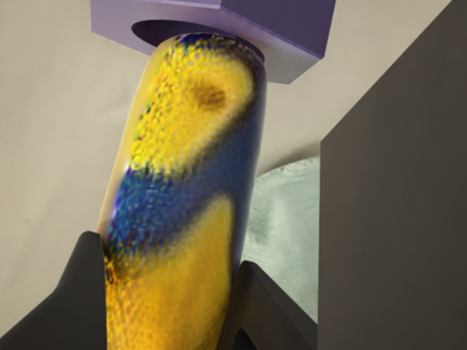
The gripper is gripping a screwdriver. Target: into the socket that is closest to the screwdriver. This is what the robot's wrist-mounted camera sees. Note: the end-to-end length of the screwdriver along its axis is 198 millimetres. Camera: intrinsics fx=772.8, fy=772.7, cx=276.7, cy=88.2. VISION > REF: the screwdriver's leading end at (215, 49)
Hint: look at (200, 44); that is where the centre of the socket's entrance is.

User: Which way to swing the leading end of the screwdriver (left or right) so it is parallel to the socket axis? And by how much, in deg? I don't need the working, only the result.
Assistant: 1° right
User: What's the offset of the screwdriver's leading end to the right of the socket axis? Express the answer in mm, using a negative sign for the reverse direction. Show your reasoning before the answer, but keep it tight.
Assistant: Leading end at (215, 49), socket at (200, 44)
Gap along the axis ≈ 1.4 mm
Pushed straight in, it lands at (216, 44)
Its miss has a component of 15.9 px right
Scale that way ≈ 4.25 px/mm
Offset = 15.9 / 4.25 = 3.7 mm
Answer: 3.7
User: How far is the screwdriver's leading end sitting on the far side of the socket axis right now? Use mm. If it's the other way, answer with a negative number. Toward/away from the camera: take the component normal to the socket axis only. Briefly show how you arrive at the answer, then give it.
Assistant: Leading end at (215, 49), socket at (200, 44)
Gap along the axis ≈ 1.4 mm
Pushed straight in, it lands at (216, 44)
Its miss has a component of 4.7 px to the near side
Scale that way ≈ 1.12 px/mm
Offset = 4.7 / 1.12 = 4.2 mm
Answer: -4.2
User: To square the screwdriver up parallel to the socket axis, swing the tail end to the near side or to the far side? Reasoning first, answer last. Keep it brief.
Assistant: If it were straight, the screwdriver would be seen about 75° from end-on
It's seen about 64° from end-on
Its tail end leans 75 - 64 = 11° to the near side, so its leading end points to the far side
Answer: Far side
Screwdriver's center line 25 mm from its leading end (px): (193, 149)
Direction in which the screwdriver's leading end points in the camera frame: [0.16, -0.90, 0.41]
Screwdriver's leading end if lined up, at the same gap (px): (198, 50)
